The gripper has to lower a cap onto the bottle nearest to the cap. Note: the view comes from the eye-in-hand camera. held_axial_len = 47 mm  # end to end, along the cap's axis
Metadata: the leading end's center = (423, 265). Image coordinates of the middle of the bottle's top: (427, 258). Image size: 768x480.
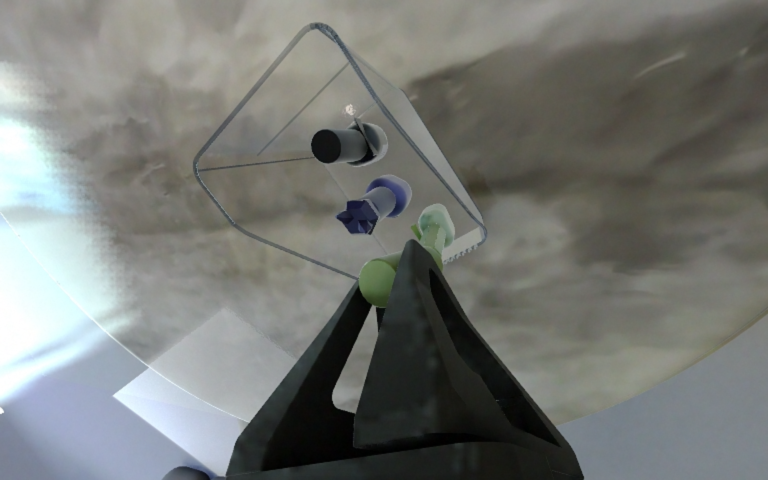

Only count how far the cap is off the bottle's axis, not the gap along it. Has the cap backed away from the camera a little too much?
No

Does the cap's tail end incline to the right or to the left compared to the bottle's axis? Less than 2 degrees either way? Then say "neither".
Left

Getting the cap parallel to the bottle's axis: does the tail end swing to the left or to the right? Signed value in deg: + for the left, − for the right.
-17

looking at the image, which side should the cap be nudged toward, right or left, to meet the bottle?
right

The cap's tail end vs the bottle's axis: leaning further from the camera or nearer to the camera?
Nearer
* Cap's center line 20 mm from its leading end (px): (408, 271)
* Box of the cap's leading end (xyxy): [405, 245, 443, 285]
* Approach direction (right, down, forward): [0.26, -0.33, 0.91]
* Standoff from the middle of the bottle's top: 15 mm
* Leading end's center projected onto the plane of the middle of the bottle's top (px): (427, 254)
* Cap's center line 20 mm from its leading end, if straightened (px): (418, 283)
